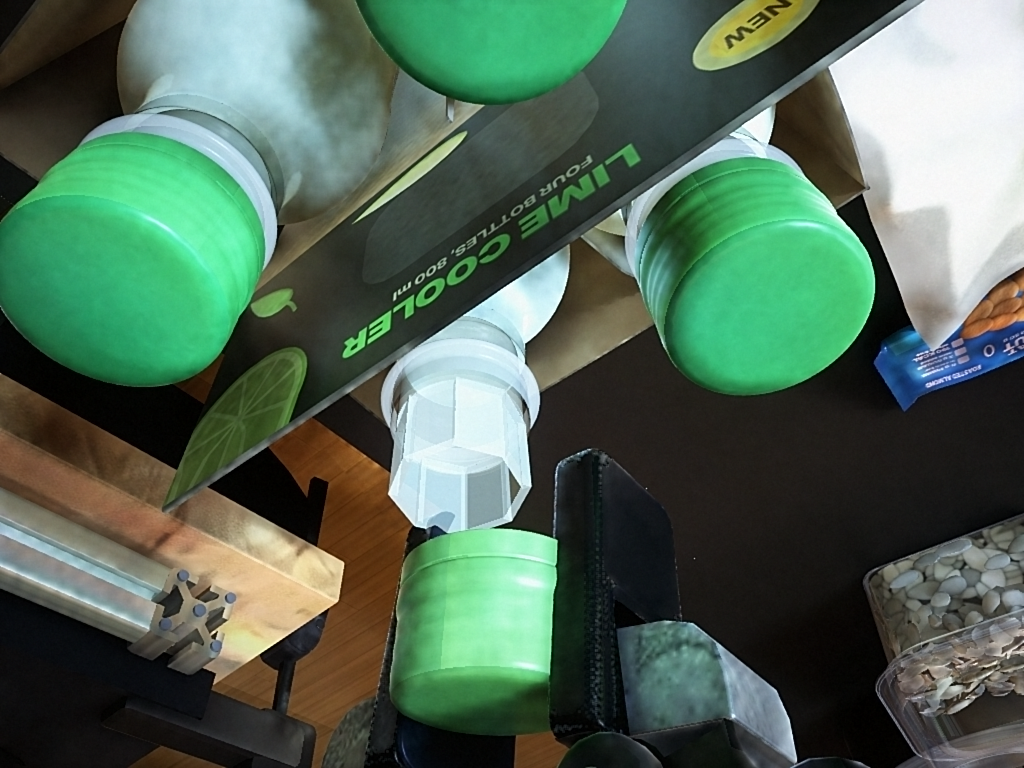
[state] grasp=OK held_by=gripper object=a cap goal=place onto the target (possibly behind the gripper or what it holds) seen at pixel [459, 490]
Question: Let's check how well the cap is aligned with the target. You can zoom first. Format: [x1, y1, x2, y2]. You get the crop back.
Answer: [320, 370, 700, 750]
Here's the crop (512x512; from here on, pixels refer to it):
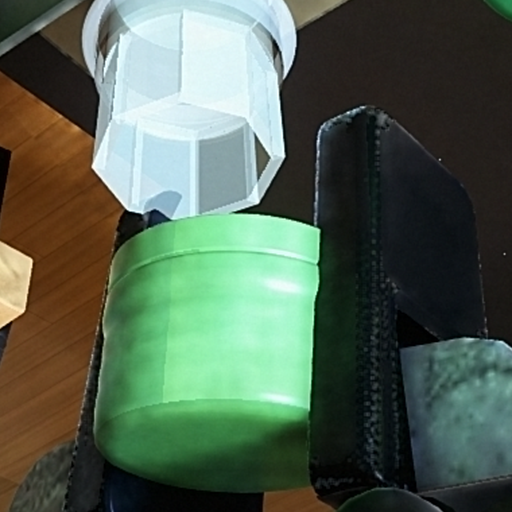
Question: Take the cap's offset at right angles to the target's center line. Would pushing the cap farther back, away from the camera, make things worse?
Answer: Yes
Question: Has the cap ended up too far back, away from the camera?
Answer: Yes
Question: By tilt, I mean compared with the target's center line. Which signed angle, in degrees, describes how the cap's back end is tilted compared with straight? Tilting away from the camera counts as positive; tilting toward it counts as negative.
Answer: +10.4°
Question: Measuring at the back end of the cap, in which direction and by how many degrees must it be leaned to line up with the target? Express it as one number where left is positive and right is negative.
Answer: -3.9°
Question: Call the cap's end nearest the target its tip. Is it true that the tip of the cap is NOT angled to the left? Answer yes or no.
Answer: yes
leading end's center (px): (239, 276)
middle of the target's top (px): (188, 161)
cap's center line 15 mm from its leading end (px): (233, 429)
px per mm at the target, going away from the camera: 6.4
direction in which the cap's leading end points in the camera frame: [0.02, -0.75, 0.66]
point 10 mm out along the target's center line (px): (187, 235)
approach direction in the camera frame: [-0.05, -0.62, 0.78]
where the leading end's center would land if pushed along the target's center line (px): (235, 185)
